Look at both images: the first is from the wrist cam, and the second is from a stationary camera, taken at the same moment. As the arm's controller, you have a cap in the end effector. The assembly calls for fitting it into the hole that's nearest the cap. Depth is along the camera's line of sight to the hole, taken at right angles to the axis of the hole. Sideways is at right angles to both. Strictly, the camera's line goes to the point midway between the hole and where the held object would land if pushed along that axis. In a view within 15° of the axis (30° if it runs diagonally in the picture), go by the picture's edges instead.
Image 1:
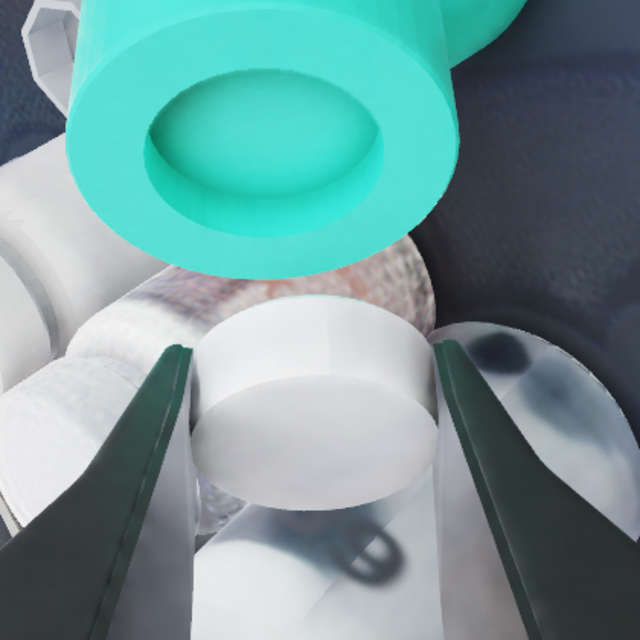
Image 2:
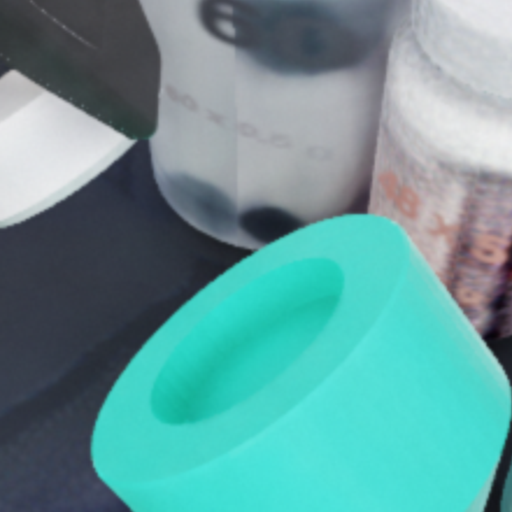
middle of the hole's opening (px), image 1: [265, 158]
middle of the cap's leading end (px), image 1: [312, 362]
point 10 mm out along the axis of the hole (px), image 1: [266, 218]
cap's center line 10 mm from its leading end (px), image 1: [314, 441]
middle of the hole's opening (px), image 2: [246, 336]
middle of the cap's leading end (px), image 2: [74, 161]
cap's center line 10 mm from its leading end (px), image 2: [20, 95]
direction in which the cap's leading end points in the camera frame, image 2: [0.50, 0.76, 0.42]
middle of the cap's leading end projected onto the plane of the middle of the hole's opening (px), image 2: [222, 338]
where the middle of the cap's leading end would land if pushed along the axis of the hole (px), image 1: [304, 166]

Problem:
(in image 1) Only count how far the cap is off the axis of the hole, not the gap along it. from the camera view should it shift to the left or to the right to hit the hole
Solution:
to the left

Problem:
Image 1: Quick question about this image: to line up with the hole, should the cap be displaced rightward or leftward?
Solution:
It should be displaced leftward.

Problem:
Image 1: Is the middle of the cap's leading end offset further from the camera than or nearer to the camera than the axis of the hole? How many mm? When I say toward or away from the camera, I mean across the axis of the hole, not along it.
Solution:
further, 2 mm

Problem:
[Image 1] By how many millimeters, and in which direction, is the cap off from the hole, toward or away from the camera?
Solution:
2 mm away from the camera

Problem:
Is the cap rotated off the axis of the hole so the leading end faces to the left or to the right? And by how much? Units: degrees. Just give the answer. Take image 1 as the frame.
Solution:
right, 1°

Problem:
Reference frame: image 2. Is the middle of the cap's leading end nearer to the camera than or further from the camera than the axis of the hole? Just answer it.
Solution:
further

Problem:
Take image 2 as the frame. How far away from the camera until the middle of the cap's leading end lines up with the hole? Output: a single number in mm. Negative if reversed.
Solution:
-4
